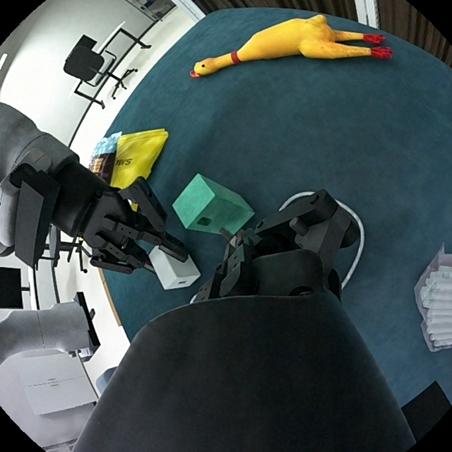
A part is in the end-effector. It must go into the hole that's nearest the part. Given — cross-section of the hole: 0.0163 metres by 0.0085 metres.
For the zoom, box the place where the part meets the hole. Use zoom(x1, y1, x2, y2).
zoom(170, 180, 270, 280)
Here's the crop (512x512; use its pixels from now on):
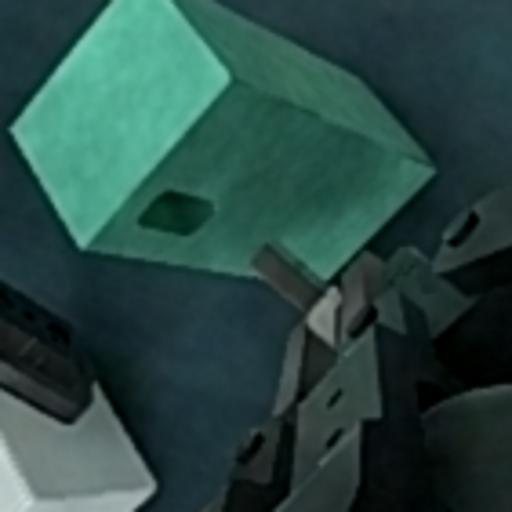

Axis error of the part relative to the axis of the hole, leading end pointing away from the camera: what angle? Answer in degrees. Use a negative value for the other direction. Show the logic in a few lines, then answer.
If it were straight, the part would be seen about 64° from end-on
It's seen about 86° from end-on
Its rear end leans 86 - 64 = 22° away from the camera, so its leading end points toward the camera
Final answer: -22

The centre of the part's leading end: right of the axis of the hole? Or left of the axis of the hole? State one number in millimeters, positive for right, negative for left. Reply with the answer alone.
+7.6

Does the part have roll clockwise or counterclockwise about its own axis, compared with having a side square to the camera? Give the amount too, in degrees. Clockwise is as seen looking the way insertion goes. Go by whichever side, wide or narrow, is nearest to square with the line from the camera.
Counterclockwise, 8°

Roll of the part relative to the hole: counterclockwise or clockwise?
Clockwise

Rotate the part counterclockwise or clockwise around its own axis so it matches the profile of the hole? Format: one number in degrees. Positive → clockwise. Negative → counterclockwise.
-10

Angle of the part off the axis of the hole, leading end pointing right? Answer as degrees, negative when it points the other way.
-14

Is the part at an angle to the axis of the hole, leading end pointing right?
No

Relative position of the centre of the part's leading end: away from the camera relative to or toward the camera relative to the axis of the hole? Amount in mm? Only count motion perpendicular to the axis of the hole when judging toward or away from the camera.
Toward, 0.6 mm

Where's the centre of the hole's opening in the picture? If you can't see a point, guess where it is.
(178, 214)

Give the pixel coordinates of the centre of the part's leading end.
(262, 251)

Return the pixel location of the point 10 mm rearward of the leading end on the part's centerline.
(309, 292)

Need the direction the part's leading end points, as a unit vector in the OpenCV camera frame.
[-0.76, -0.65, 0.06]

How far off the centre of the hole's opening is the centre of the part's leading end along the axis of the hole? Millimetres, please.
14.8 mm

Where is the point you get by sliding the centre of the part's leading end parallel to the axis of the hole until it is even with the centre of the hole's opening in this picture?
(214, 186)
